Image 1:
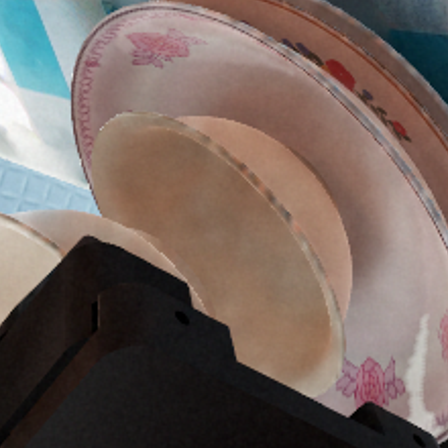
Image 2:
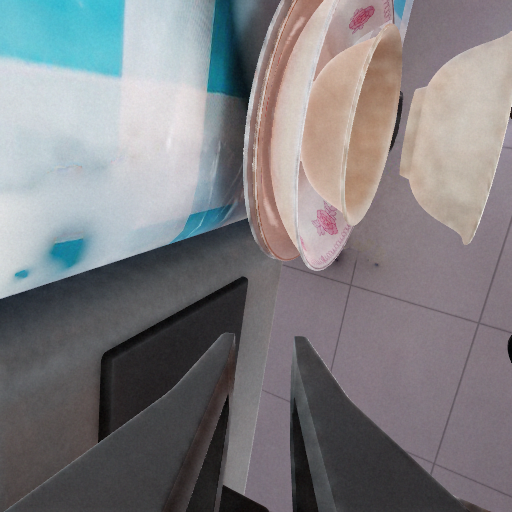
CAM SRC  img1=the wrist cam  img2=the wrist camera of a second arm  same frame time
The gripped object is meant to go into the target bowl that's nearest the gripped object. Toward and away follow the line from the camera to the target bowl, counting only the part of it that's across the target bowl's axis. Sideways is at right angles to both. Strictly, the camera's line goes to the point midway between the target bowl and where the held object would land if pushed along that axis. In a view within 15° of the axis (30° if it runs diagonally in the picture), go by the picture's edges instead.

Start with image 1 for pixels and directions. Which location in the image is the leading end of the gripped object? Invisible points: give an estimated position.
[160, 290]
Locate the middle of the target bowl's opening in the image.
[204, 260]
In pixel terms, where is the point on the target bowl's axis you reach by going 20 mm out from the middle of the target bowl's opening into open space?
[162, 295]
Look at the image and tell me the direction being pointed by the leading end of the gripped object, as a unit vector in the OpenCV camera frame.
[0.67, -0.51, 0.54]
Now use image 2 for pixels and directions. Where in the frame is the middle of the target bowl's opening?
[375, 130]
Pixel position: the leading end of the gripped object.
[408, 133]
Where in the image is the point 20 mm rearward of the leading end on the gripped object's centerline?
[444, 137]
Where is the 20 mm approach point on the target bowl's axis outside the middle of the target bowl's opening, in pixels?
[409, 135]
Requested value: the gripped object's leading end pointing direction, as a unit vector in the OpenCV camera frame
[-0.92, -0.19, 0.33]
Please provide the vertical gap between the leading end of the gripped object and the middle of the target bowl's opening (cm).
1.92
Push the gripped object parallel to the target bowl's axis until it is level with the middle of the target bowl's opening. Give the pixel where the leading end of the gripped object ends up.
[375, 128]
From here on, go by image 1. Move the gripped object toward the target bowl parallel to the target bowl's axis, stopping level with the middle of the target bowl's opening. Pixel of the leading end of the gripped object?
[200, 257]
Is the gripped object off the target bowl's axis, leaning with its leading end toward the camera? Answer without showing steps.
No
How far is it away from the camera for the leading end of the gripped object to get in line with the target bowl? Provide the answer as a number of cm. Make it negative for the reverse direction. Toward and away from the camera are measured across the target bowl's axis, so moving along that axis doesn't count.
-0.02
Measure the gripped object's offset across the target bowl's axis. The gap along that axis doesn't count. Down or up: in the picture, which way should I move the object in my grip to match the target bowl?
down
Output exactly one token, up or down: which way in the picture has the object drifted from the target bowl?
up
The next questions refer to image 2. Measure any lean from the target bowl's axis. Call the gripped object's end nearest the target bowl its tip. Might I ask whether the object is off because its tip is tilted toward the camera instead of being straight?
Yes
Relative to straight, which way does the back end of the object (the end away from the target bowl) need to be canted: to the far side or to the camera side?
Camera side
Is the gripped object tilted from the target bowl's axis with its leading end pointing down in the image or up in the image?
Down
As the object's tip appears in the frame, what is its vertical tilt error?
Tip tilted down
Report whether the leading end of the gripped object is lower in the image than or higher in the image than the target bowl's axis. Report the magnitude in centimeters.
0.11 cm higher
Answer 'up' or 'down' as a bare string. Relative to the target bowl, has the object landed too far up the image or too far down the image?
up
